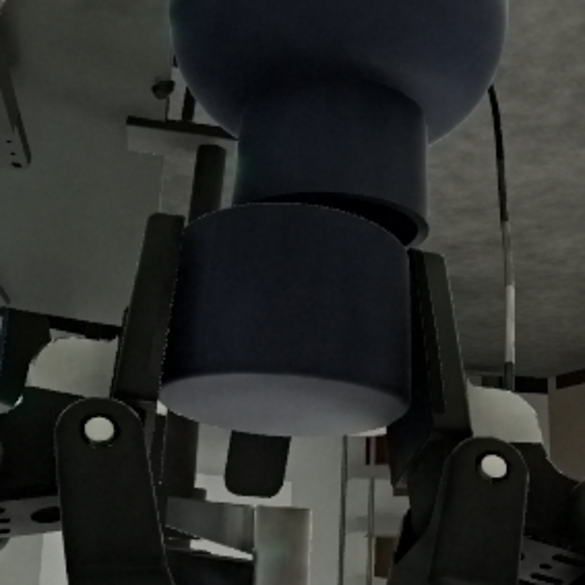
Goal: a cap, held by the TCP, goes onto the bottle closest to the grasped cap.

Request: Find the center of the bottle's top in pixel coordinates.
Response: [329, 231]
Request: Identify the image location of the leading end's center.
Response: [290, 258]
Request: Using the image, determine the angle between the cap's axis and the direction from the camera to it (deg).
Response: 64 deg
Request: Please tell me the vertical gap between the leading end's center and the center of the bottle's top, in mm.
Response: 5.8 mm
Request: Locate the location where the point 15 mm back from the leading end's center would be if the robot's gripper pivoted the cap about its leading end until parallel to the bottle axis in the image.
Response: [286, 340]
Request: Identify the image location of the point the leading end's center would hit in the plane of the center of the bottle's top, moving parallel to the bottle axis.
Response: [292, 228]
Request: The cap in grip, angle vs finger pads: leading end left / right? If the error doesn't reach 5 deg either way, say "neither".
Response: neither
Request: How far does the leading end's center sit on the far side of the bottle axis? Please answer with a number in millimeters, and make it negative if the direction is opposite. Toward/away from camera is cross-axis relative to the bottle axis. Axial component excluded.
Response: -0.3
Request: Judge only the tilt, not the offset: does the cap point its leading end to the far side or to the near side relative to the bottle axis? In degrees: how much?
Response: far side, 8 deg
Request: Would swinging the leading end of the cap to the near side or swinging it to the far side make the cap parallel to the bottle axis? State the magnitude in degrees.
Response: near side, 8 deg
